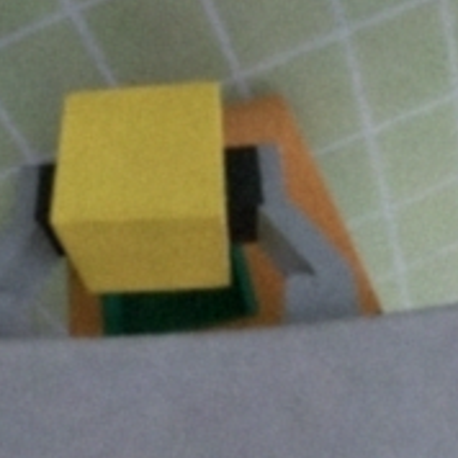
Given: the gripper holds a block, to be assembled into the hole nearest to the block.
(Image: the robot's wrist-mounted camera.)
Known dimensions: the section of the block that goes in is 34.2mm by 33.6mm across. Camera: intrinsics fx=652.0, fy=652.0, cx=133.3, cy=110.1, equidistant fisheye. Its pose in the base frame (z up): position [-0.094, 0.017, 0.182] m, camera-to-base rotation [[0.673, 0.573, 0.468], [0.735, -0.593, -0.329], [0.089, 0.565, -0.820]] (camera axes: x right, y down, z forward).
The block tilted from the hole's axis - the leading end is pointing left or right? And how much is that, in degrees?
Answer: Left, 0.7°

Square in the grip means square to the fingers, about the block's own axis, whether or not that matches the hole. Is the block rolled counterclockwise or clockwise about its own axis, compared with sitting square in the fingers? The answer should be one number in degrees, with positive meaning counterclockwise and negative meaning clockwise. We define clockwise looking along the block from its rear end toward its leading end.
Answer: -1.5

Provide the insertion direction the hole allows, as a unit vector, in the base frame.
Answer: [0.87, -0.50, 0.00]

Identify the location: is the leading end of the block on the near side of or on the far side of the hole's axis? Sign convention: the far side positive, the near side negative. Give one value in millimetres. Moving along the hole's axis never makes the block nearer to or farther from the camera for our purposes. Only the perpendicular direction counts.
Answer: 0.0

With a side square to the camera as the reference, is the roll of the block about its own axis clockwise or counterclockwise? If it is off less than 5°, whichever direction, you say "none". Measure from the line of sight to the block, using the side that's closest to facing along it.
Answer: Clockwise

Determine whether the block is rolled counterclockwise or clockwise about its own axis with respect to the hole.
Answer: Clockwise

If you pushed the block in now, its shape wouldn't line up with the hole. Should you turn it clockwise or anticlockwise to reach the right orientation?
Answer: Turn it anticlockwise.

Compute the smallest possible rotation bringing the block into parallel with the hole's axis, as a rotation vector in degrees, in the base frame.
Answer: [-8, -14, 2]

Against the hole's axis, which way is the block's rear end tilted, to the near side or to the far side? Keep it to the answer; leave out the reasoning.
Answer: Near side

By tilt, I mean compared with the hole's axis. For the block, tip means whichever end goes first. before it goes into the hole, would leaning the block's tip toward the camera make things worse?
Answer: no

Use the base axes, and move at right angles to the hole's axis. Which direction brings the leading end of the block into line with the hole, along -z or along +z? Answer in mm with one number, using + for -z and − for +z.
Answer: 0.0
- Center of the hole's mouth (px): [172, 274]
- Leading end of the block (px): [159, 229]
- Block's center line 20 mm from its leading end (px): [148, 187]
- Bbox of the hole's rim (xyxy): [101, 212, 254, 342]
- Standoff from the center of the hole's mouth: 17.9 mm
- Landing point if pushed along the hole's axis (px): [171, 274]
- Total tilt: 16.2°
